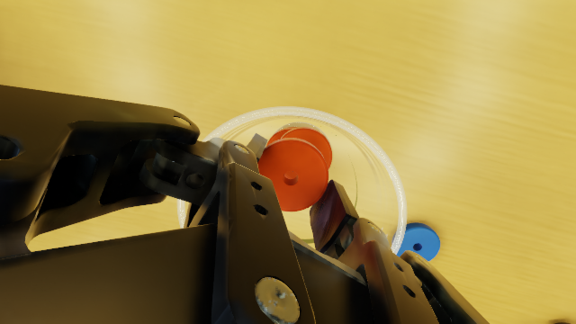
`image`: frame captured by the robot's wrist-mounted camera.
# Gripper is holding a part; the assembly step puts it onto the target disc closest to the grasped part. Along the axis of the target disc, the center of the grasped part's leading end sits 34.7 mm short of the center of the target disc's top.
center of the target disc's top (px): (303, 157)
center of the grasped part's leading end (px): (290, 172)
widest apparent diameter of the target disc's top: 57 px
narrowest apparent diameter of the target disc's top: 54 px
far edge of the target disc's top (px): (299, 183)
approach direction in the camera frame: [0.08, -0.31, 0.95]
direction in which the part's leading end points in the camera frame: [0.00, -0.28, 0.96]
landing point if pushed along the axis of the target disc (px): (294, 154)

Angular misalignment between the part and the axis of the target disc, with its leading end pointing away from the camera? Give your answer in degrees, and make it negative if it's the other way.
2

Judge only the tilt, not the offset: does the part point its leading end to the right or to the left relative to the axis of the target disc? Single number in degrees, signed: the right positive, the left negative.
-4

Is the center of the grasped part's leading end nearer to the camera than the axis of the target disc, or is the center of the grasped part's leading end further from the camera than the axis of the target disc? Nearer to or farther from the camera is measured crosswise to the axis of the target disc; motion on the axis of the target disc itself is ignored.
nearer

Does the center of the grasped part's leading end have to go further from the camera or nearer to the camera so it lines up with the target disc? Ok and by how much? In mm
further, 1.3 mm
